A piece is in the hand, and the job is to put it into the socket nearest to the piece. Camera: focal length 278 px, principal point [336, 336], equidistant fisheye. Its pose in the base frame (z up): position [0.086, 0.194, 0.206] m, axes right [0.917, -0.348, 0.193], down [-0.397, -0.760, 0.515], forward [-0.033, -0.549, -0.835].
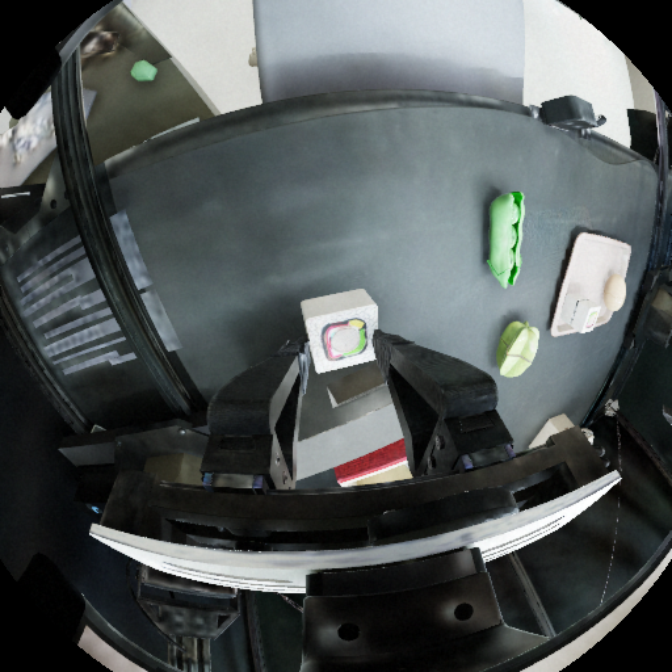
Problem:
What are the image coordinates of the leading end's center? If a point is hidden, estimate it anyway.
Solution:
[343, 355]

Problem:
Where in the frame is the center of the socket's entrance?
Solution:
[356, 384]

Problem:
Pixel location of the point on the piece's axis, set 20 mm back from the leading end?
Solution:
[340, 328]

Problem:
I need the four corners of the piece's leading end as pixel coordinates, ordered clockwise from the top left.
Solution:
[310, 352], [367, 339], [378, 359], [316, 374]

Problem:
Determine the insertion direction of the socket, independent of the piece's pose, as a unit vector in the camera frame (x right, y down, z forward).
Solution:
[0.35, 0.76, 0.55]

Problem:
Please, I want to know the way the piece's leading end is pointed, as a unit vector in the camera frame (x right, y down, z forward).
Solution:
[0.10, 0.81, 0.57]

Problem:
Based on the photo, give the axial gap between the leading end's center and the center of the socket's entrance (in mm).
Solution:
26.1 mm

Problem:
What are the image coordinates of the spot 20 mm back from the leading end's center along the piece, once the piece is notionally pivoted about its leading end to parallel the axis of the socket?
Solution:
[331, 330]

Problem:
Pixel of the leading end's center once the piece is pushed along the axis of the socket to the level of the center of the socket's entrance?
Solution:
[356, 384]

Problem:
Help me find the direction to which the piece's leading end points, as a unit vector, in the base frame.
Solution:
[-0.25, -0.97, -0.04]

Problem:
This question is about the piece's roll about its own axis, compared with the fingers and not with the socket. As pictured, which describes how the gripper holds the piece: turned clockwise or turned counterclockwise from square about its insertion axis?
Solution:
It's held turned counterclockwise from square.

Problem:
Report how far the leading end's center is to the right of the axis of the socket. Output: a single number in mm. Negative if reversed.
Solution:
0.2

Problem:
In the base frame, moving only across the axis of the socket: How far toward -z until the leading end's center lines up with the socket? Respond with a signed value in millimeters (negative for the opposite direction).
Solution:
0.2

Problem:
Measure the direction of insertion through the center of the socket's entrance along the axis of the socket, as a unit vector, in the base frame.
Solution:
[0.00, -1.00, 0.00]
